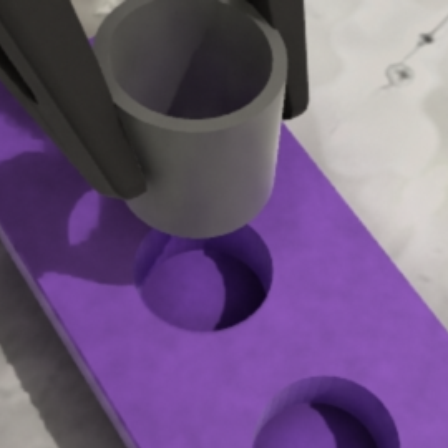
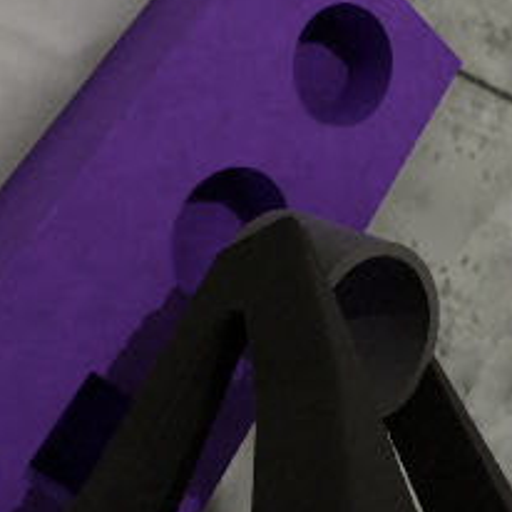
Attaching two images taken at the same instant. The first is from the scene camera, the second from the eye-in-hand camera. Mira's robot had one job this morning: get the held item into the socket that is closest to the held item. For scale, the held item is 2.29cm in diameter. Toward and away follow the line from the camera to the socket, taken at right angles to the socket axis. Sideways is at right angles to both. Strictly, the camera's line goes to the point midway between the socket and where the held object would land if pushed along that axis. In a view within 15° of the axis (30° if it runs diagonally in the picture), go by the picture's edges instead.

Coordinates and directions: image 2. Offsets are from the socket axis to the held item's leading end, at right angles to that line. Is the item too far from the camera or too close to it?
Too close to the camera, by 3 mm.
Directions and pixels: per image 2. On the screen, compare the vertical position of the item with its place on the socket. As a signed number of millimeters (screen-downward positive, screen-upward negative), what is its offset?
+4 mm
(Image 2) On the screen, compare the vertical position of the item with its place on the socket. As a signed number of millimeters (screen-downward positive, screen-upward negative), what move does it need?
-4 mm
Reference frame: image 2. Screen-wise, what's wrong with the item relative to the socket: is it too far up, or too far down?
It's too far down on the screen.
